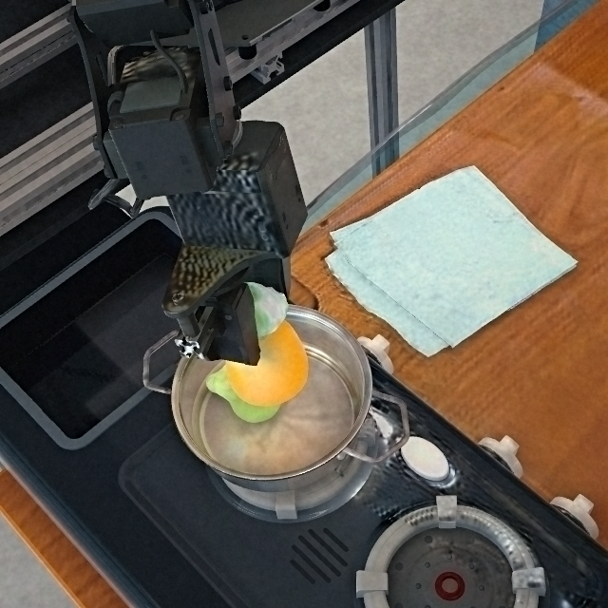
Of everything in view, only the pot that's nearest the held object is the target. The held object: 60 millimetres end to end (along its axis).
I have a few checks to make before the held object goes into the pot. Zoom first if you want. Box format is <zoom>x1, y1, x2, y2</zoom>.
<zoom>110, 190, 420, 500</zoom>
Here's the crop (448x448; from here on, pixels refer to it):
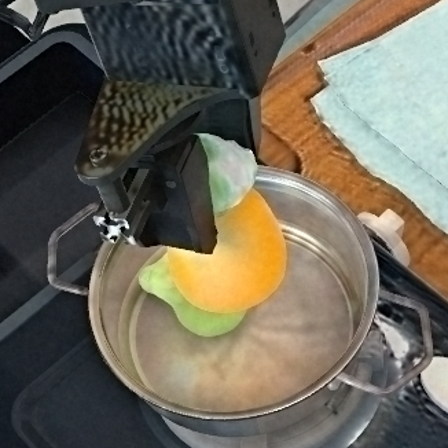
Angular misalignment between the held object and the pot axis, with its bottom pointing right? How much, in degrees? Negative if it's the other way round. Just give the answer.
1
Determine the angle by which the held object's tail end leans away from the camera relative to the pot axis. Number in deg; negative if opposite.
9
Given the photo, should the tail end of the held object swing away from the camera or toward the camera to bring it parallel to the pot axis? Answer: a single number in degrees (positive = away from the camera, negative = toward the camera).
-9
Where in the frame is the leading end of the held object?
(231, 271)
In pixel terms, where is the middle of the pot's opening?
(232, 285)
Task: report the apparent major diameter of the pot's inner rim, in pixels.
279 px
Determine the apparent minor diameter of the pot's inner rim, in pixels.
238 px
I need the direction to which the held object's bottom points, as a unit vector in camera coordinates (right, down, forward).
[0.15, 0.68, 0.72]
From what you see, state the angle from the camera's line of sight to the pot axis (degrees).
31°
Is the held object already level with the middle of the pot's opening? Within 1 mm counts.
no
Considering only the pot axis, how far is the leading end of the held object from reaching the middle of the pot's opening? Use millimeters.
9.4 mm
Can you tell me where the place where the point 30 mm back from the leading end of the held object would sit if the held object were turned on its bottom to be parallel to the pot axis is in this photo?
(220, 223)
